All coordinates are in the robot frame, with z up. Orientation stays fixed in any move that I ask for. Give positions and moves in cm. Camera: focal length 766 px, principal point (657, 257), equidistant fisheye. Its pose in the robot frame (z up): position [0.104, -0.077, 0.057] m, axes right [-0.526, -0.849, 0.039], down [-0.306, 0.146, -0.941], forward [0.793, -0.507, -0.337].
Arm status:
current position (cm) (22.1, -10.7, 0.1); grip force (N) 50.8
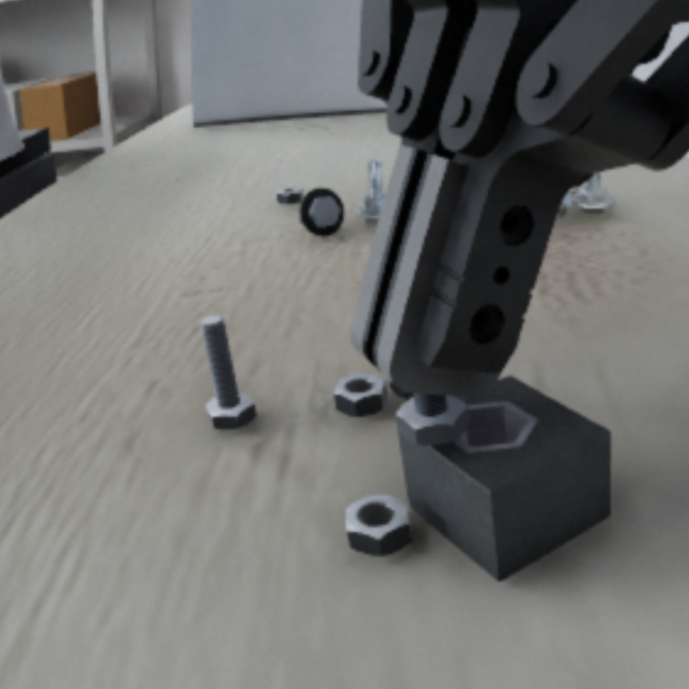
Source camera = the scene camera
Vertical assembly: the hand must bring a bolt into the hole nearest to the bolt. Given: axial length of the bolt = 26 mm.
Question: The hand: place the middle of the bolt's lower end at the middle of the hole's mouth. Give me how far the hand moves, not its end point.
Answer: (-0.1, -1.0, -0.2)
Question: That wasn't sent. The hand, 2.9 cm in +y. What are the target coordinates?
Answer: (22.1, -7.8, 0.1)
